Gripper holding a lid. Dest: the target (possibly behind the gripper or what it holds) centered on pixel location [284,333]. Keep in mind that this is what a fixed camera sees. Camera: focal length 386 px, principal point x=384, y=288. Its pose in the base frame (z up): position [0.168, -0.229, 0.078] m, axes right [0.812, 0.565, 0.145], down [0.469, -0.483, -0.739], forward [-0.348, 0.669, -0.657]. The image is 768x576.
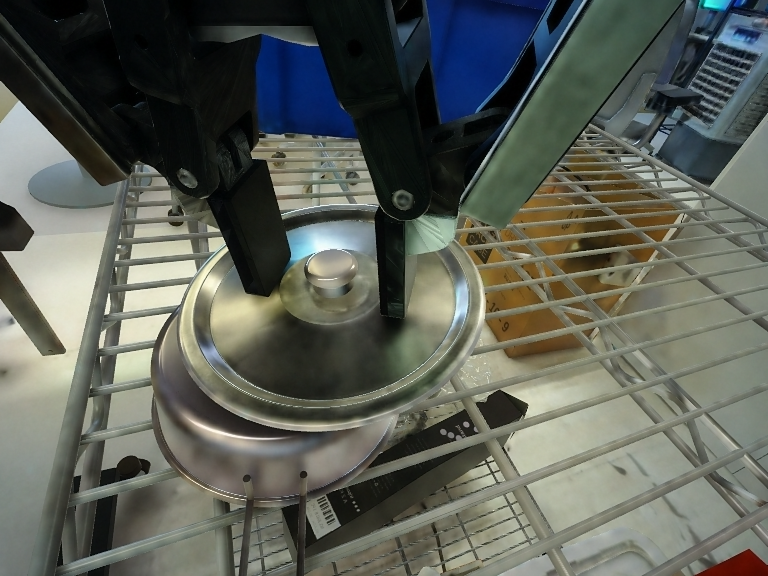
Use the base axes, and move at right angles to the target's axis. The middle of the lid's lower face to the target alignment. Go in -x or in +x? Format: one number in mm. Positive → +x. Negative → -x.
-13
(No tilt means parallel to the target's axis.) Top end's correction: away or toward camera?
away
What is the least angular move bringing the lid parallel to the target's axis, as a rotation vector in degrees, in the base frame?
[-8, 6, 0]
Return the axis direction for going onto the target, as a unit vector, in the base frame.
[0.00, 0.00, -1.00]
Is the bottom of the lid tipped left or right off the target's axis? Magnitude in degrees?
right, 10°
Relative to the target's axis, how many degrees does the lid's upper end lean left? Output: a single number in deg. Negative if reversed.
+10
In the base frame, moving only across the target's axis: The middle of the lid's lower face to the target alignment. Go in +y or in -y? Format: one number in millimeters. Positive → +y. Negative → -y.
-11
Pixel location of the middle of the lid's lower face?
x=335, y=292
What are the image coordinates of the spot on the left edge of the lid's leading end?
x=207, y=305
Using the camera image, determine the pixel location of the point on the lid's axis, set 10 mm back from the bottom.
x=331, y=270
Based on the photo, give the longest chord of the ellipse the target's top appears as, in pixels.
243 px
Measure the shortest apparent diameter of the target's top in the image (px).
179 px
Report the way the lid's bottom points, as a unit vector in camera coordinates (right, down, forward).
[0.02, 0.70, 0.71]
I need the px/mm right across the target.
2.8
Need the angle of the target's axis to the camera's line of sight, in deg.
41°
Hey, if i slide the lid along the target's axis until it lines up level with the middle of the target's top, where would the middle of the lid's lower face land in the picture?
x=331, y=333
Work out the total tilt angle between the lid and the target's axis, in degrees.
10°
